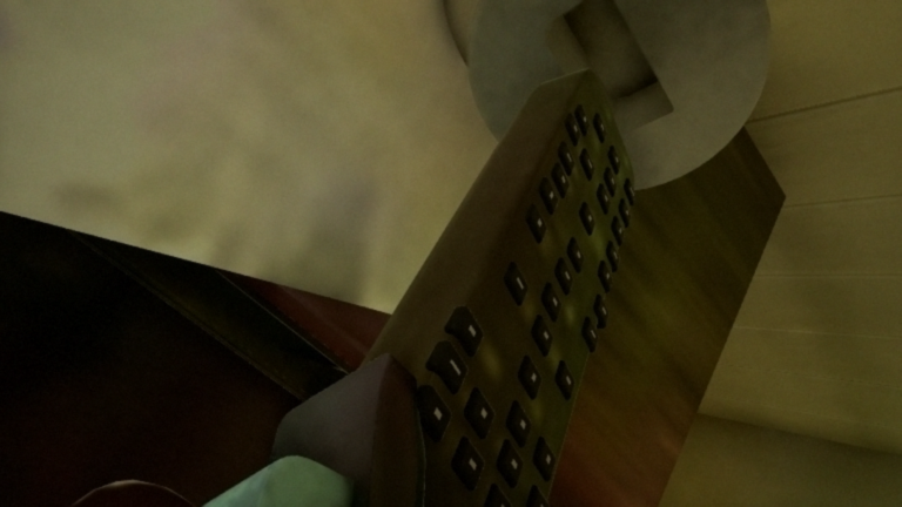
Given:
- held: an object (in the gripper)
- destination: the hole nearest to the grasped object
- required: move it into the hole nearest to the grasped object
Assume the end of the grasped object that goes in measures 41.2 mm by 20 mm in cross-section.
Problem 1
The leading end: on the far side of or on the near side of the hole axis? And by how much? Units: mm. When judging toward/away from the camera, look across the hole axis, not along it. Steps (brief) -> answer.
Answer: Leading end at (588, 130), hole at (607, 70)
Gap along the axis ≈ 23.3 mm
Pushed straight in, it lands at (596, 96)
Its miss has a component of 26.8 px to the far side
Scale that way ≈ 3.01 px/mm
Offset = 26.8 / 3.01 = 8.9 mm
So: 8.9 mm to the far side

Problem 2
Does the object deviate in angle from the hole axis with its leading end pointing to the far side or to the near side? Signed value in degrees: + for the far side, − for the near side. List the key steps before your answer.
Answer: If it were straight, the object would be seen about 28° from end-on
It's seen about 31° from end-on
Its rear end leans 31 - 28 = 3° to the far side, so its leading end points to the near side
So: -3

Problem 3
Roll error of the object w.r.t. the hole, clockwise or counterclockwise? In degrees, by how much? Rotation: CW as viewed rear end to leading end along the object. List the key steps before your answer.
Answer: Across its leading end, its midline runs from (561, 137) to (617, 122)
Matched to the hole, that would run from (563, 141) to (615, 118)
So it's rolled about 9° clockwise
So: 9° clockwise

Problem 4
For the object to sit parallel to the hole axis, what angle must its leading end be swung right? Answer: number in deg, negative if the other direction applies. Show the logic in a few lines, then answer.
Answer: Leading end at (588, 130)
50 mm back along its center line: (544, 232)
If it were straight, that would be at (563, 231)
The difference has a component of 18.7 px left
At about 4.27 px/mm, that's 18.7 / 4.27 = 4.4 mm
Its rear end leans asin(4.4 / 50) = 5° that way, so its leading end points right
So: -5

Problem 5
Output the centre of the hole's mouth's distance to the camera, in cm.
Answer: 20.1 cm

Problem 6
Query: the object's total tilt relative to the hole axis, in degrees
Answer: 6

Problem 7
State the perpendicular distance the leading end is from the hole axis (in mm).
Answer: 9.0
